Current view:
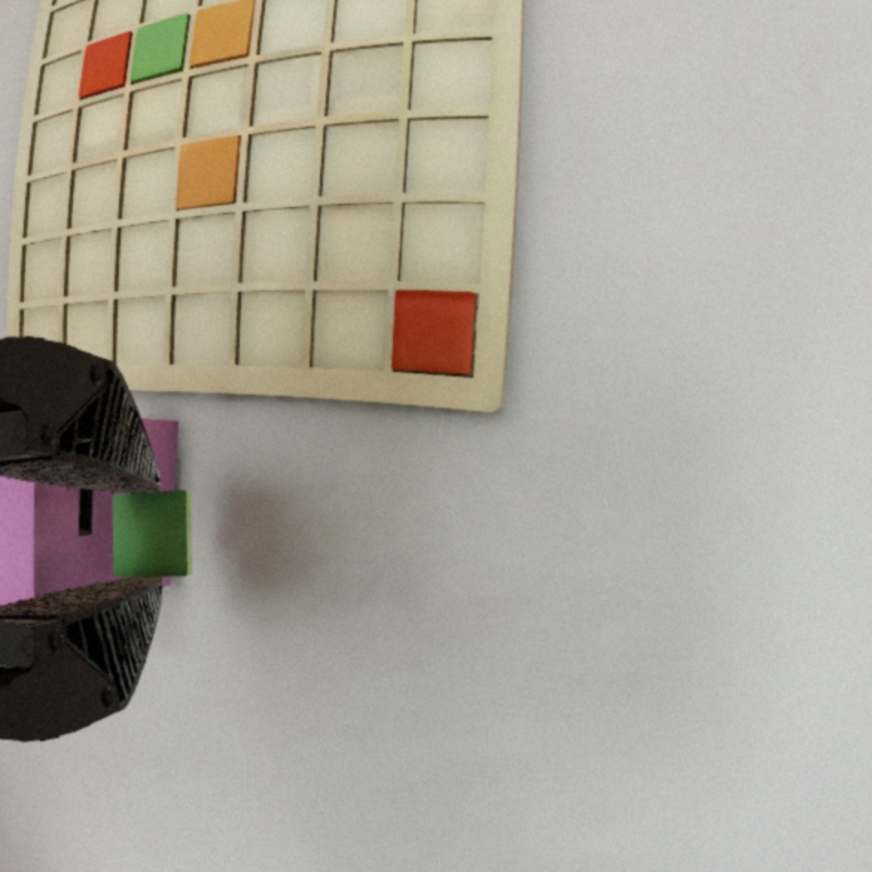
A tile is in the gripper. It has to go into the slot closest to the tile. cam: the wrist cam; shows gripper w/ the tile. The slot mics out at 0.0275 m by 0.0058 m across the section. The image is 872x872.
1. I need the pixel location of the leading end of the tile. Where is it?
[115, 535]
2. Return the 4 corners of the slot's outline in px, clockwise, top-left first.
[82, 447], [94, 447], [91, 530], [79, 532]
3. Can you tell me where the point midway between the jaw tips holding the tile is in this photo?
[147, 534]
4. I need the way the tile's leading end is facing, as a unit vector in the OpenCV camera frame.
[-0.99, 0.02, 0.12]
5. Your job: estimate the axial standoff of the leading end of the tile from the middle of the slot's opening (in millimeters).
17.3 mm
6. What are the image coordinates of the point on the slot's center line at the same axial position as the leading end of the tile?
[125, 494]
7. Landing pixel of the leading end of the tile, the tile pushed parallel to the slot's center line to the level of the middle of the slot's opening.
[76, 529]
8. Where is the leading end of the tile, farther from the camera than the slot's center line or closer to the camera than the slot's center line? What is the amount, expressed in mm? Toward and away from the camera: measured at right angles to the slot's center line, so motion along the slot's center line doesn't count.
Closer, 1.6 mm
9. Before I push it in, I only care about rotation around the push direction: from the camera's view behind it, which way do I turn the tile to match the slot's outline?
Counterclockwise
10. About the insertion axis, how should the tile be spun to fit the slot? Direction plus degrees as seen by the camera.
CCW 8°
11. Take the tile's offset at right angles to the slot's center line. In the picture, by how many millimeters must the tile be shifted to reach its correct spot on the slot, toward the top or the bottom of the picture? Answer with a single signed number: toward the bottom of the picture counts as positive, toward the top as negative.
-12.9 mm
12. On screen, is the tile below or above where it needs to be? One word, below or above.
below
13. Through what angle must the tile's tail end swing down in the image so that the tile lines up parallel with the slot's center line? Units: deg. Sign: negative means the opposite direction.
10
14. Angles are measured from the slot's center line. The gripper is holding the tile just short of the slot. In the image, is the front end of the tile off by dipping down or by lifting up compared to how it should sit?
down
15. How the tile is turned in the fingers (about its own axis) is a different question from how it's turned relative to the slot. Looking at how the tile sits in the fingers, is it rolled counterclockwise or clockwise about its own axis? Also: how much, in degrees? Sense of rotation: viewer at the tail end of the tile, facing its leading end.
Clockwise, 2°
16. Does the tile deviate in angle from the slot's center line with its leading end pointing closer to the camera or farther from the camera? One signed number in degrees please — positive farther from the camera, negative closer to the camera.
-11
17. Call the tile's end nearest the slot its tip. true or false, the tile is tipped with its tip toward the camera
true
